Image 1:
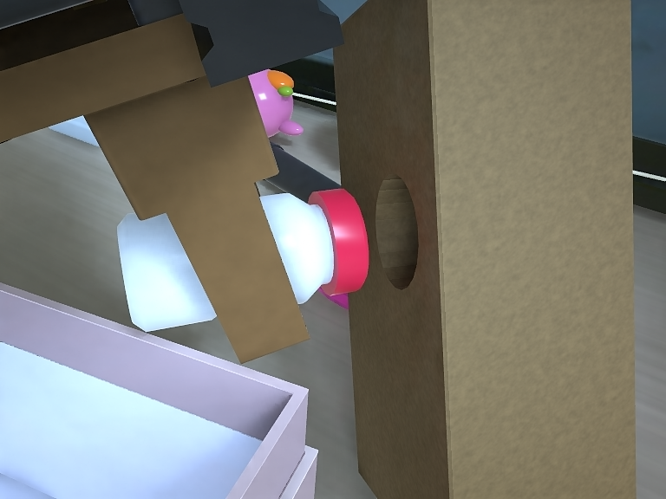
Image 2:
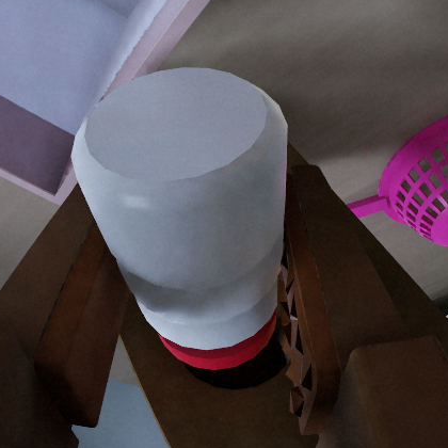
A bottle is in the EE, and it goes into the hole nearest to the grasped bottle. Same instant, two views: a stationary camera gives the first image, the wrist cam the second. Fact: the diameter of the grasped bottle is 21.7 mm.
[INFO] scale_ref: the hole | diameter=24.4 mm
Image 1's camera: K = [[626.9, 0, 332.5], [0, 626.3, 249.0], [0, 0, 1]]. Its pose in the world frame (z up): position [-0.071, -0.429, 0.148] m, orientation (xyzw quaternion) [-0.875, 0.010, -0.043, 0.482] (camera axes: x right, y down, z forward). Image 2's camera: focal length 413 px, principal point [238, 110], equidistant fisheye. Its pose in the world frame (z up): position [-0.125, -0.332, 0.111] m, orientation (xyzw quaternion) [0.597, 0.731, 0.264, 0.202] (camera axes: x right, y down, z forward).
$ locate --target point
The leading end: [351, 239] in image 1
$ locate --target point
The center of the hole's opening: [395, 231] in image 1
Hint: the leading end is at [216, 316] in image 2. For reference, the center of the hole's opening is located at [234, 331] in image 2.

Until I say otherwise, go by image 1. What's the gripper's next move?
Tilt the bottle's back end 3.6 degrees up in the image, pivoting on its leading end. Shift the bottle 3 mm away from the camera. Then push it straight in.
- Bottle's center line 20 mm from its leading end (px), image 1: [254, 254]
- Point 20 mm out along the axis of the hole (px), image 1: [303, 239]
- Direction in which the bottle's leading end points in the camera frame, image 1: [0.95, -0.15, 0.28]
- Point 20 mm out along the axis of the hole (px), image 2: [233, 287]
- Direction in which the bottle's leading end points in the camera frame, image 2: [0.05, 0.80, 0.59]
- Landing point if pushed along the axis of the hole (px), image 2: [219, 336]
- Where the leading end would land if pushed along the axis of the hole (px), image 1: [400, 234]
